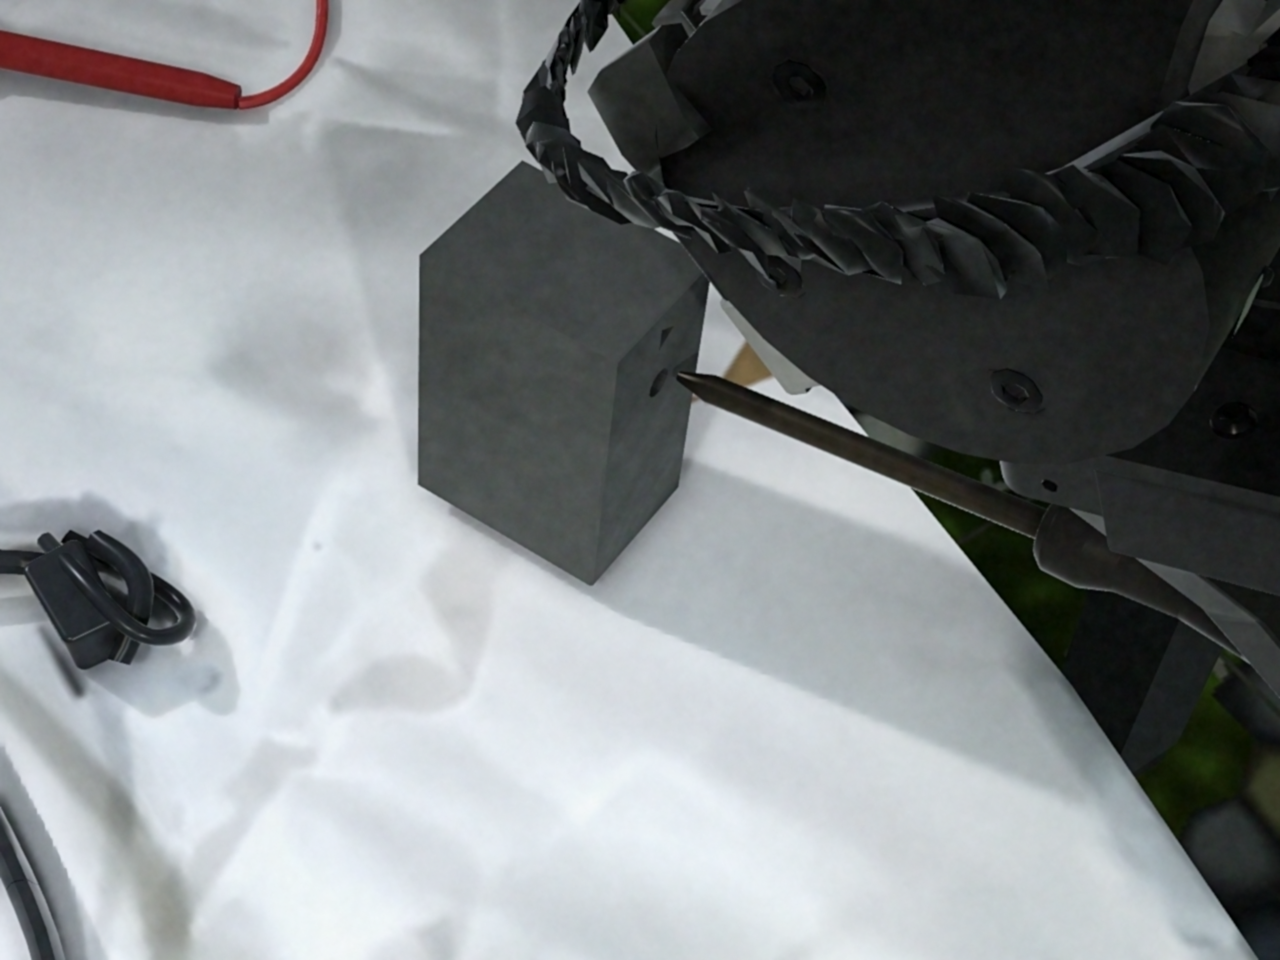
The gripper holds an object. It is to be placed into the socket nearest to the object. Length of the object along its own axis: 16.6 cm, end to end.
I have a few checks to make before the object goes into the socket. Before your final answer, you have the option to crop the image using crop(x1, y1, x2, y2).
crop(610, 290, 820, 500)
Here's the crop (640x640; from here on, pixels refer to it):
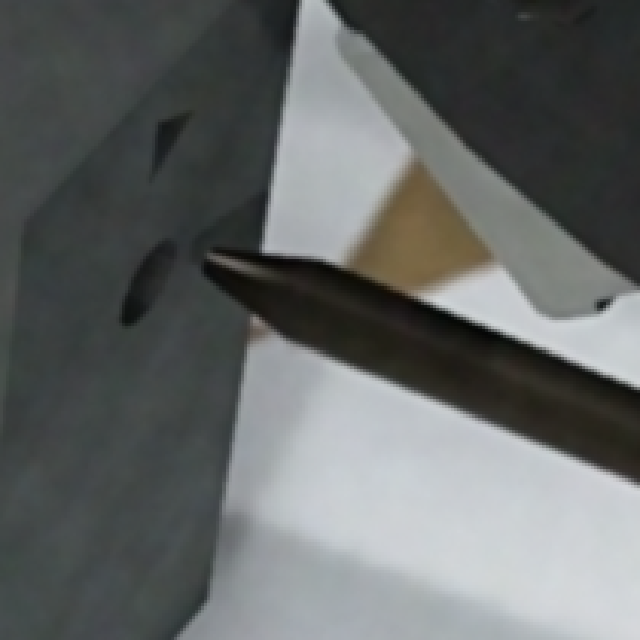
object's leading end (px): [210, 262]
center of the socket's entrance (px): [148, 282]
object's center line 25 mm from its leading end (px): [550, 401]
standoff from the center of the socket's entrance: 2.2 mm
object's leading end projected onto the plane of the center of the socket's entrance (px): [181, 246]

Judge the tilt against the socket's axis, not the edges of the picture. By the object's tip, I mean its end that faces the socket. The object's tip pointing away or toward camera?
away

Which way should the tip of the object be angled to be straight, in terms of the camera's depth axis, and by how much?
Toward the camera, 5°

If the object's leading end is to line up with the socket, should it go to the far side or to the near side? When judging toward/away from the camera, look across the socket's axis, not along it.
near side

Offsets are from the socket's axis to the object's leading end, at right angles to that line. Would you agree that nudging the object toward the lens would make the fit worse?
No

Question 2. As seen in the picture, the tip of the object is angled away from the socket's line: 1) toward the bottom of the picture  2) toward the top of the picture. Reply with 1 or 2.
1

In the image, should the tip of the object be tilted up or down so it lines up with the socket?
up
